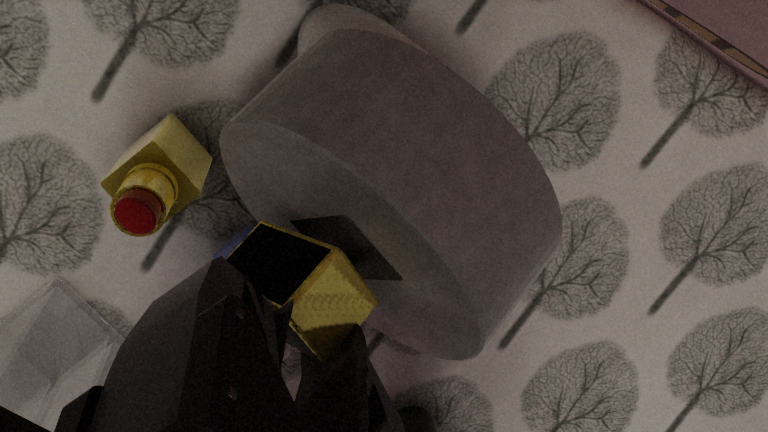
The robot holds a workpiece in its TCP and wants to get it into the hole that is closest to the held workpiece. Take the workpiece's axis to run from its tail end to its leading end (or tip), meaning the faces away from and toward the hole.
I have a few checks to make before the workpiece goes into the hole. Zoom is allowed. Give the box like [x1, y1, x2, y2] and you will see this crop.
[230, 150, 440, 360]
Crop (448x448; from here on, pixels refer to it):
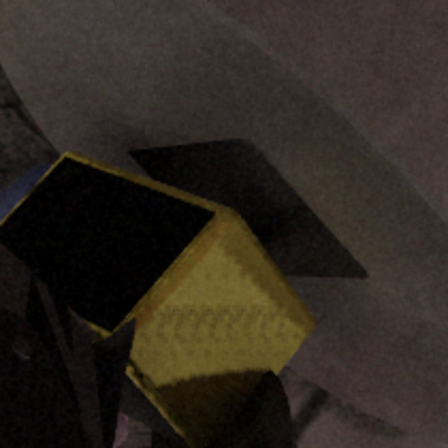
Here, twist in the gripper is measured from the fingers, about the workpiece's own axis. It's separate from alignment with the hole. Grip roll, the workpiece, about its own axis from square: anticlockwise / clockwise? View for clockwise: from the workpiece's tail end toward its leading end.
clockwise
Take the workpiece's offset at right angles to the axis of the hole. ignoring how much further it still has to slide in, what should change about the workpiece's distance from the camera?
make it closer
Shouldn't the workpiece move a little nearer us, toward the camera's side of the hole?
Yes
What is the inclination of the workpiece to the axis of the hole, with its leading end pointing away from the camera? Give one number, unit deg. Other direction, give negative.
-1.4
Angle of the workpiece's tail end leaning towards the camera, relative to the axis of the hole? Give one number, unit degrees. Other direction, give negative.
-1.4
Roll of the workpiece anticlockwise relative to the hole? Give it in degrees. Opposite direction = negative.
-19.1
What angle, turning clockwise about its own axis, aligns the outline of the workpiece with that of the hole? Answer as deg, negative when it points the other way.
-19.1
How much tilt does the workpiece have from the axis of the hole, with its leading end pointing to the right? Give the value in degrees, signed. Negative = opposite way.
-0.8
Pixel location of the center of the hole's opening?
[243, 211]
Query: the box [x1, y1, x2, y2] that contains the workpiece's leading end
[71, 145, 324, 323]
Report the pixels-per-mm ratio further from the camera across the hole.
2.6
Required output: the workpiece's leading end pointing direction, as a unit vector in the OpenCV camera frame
[0.61, -0.71, 0.35]
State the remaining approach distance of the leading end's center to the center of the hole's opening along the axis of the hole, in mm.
5 mm
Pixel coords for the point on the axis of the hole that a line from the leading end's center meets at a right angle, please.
[215, 242]
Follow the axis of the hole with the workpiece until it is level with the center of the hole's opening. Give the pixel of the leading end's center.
[221, 201]
